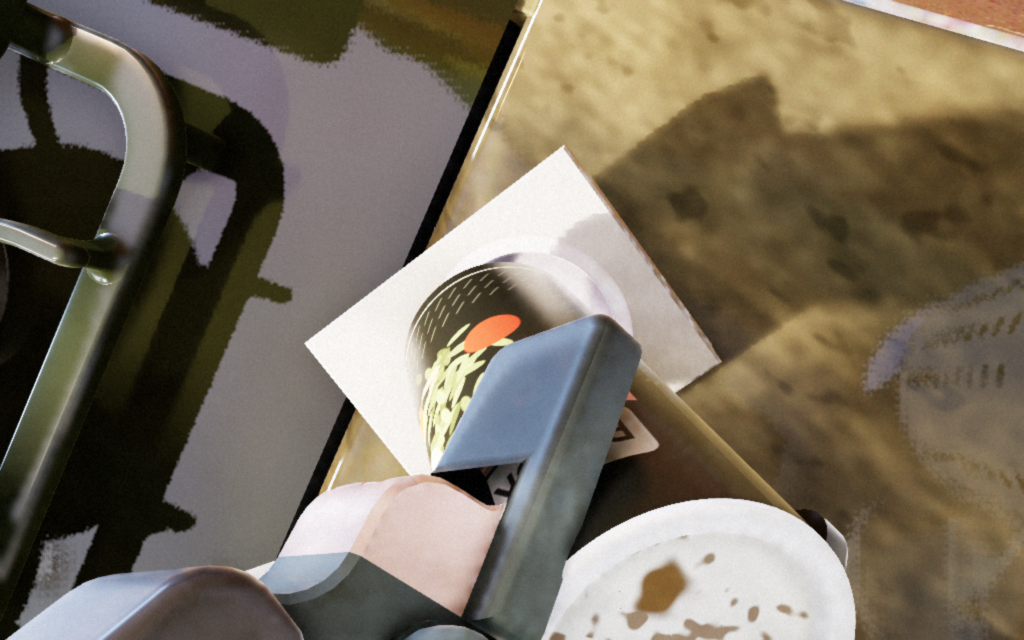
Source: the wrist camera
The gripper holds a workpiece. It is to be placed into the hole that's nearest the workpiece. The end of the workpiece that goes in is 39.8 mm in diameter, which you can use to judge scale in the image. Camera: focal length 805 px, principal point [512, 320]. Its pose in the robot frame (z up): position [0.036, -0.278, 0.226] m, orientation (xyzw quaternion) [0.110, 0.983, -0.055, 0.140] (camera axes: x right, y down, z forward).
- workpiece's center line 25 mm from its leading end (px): [527, 403]
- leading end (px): [498, 353]
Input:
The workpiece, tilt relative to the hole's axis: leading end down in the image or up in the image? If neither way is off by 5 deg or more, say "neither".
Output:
up
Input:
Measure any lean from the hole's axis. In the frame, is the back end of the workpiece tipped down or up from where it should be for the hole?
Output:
down
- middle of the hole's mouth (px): [529, 339]
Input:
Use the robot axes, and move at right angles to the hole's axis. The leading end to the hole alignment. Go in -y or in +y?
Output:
+y
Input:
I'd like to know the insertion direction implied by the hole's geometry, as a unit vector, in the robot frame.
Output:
[0.13, -0.32, -0.94]
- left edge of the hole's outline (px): [442, 337]
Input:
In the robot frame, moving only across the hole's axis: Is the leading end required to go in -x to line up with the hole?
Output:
yes
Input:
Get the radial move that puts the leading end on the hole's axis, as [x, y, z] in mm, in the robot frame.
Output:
[-4.5, 2.4, -1.4]
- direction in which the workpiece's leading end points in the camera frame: [-0.22, -0.32, 0.92]
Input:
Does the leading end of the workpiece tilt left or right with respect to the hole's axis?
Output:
left
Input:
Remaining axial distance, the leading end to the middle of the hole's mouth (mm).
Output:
Hard to tell when looking along the axis: roughly 15 to 35 mm. A look from the side would settle it.
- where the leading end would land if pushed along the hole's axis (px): [507, 332]
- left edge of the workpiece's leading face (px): [402, 362]
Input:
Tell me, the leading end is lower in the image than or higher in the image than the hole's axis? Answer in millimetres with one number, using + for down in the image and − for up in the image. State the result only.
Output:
-1
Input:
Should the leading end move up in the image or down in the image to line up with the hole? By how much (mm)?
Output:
1 mm down
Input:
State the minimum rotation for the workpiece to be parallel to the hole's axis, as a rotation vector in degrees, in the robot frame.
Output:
[11, 15, -3]
